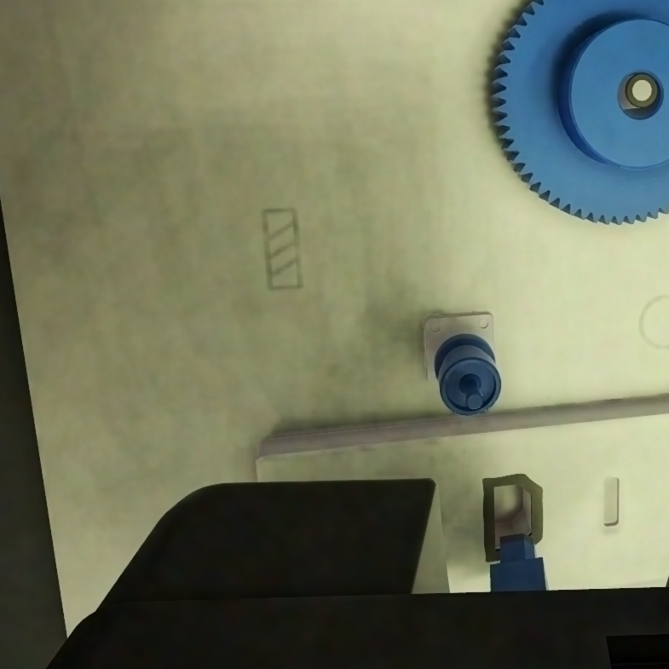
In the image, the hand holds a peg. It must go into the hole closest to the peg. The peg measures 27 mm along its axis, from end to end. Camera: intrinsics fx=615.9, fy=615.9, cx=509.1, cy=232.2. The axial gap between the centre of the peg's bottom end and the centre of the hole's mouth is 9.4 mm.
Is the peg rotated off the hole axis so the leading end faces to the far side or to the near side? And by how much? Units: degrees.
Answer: 5° to the near side
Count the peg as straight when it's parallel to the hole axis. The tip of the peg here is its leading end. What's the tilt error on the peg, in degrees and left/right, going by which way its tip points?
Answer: 11° right
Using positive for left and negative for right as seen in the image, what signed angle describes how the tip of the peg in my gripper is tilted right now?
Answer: -11°
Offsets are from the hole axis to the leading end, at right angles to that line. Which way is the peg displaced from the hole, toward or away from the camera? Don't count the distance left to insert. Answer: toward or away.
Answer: away
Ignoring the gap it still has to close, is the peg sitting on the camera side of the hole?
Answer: No
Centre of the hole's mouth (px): (513, 517)
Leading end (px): (521, 560)
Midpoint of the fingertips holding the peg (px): (522, 619)
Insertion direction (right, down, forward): [-0.18, -0.15, 0.97]
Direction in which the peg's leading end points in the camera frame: [-0.03, -0.29, 0.96]
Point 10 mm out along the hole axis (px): (520, 541)
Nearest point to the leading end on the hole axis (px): (520, 540)
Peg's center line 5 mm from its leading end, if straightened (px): (525, 574)
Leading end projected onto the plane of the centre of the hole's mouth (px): (514, 536)
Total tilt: 12°
